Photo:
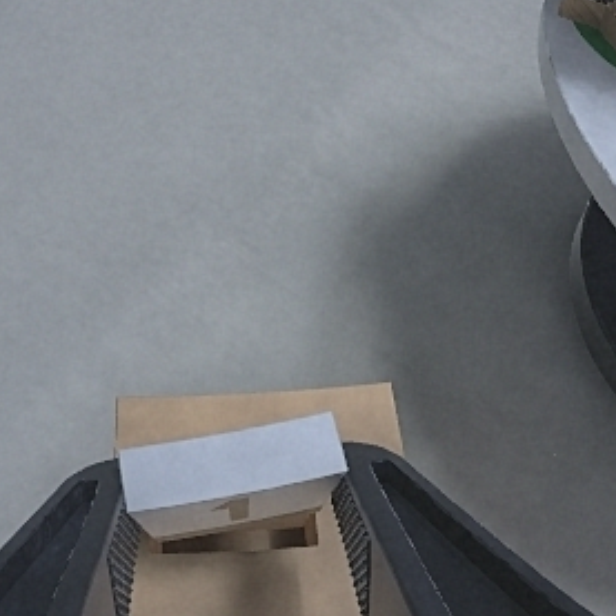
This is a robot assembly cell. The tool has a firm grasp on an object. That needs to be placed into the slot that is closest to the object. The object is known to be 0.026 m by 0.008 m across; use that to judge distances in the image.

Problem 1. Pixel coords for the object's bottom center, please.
[234, 506]

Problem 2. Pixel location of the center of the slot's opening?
[233, 525]

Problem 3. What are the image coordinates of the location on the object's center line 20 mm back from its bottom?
[233, 485]

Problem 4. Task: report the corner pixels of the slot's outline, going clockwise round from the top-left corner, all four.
[149, 501], [313, 493], [319, 545], [149, 553]

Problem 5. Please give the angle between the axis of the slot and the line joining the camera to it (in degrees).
16

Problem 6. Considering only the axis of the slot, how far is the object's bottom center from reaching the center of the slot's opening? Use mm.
5.8 mm

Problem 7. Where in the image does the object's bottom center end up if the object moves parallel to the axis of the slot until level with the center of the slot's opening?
[235, 516]

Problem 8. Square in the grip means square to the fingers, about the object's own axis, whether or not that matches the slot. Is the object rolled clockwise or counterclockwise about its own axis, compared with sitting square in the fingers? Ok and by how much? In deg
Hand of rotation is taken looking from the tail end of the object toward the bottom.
8° counterclockwise

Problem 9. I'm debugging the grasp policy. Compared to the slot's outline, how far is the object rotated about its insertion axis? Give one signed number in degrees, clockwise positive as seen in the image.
-8°

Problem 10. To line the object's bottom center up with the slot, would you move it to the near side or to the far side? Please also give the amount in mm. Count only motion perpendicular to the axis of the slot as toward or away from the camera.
1.5 mm to the near side

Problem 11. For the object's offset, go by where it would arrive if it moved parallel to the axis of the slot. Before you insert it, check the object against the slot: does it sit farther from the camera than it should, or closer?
Farther

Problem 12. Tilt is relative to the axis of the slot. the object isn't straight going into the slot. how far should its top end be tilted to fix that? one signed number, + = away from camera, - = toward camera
+9°

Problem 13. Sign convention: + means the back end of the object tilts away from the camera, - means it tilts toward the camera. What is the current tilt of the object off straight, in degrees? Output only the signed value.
-9
